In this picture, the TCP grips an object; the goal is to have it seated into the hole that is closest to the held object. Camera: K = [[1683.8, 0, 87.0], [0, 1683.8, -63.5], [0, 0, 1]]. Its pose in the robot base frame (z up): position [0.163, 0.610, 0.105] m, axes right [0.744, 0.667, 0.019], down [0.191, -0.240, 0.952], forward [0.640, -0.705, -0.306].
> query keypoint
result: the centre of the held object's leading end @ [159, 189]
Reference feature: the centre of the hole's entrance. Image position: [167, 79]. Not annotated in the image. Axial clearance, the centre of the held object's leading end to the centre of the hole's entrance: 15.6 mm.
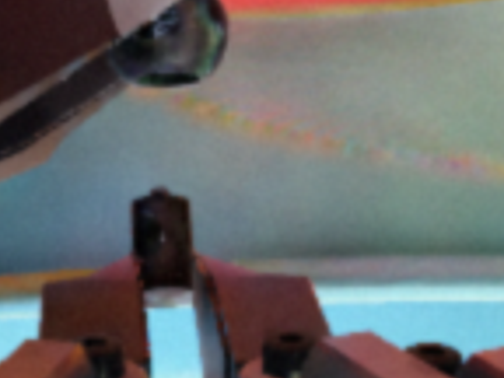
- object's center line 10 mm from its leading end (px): [163, 259]
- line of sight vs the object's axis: 70 degrees
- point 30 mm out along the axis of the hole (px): [175, 295]
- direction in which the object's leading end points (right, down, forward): [-0.03, -0.88, 0.48]
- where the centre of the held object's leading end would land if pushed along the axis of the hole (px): [156, 79]
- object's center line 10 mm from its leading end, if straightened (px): [162, 262]
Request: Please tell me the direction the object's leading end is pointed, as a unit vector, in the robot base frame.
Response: [0.12, -0.15, -0.98]
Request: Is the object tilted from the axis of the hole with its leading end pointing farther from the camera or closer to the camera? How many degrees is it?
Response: 11 degrees farther
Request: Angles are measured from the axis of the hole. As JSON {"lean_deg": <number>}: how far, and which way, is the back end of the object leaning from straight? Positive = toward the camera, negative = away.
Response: {"lean_deg": 11}
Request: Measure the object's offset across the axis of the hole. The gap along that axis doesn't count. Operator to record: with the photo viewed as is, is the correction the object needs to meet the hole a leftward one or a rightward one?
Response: Rightward
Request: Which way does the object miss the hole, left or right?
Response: left
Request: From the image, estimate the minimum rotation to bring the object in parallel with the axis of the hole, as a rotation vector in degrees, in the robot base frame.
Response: [8, 7, 0]
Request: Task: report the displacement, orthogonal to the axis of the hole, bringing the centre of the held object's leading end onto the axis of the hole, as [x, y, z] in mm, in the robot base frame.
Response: [1.4, 1.0, 0.0]
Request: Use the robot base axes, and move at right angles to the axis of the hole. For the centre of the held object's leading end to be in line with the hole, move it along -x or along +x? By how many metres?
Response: 0.0014 m +x
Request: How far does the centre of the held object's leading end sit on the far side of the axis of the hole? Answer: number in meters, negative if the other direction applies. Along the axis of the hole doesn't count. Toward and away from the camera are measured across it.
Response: -0.0002
